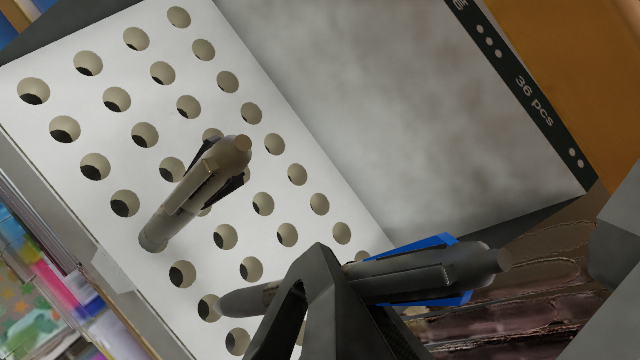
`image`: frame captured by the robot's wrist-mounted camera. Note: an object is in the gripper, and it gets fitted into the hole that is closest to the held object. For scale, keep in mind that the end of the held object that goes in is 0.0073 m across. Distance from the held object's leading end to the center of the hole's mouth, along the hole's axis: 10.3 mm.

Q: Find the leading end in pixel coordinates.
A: (215, 307)

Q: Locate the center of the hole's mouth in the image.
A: (210, 308)

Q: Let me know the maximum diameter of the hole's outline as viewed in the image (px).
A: 29 px

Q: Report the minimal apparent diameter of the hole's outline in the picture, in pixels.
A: 26 px

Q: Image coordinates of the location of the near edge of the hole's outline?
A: (197, 310)

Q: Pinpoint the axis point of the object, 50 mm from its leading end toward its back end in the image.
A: (276, 297)

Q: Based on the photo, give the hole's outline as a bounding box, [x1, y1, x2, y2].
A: [197, 294, 224, 322]

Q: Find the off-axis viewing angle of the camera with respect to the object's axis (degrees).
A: 23.7°

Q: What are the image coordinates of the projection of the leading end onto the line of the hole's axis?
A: (220, 306)

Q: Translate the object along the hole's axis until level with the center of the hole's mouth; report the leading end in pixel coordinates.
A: (206, 309)

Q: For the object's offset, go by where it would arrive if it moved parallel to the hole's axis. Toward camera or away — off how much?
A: 2 mm toward the camera.

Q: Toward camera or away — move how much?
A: 2 mm away from the camera.

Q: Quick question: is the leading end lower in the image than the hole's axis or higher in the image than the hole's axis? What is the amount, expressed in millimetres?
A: 0 mm

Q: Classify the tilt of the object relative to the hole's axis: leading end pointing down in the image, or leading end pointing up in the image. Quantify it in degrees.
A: Up, 0.6°

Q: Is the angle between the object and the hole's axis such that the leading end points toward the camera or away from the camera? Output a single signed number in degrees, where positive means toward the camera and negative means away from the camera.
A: 1.3
